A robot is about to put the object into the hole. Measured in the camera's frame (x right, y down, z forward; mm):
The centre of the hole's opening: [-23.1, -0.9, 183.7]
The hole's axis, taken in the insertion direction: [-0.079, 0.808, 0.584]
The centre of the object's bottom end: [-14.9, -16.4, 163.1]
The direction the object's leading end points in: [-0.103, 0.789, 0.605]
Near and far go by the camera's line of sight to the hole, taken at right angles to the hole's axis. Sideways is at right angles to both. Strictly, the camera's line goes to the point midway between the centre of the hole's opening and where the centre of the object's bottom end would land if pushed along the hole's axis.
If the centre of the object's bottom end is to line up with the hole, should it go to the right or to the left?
left
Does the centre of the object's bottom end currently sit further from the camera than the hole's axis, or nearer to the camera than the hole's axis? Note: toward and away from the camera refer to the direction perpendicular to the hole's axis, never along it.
nearer
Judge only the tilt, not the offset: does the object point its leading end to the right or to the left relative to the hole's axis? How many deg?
left, 1.2°
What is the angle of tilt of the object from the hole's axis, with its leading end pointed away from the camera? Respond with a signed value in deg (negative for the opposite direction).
1.7
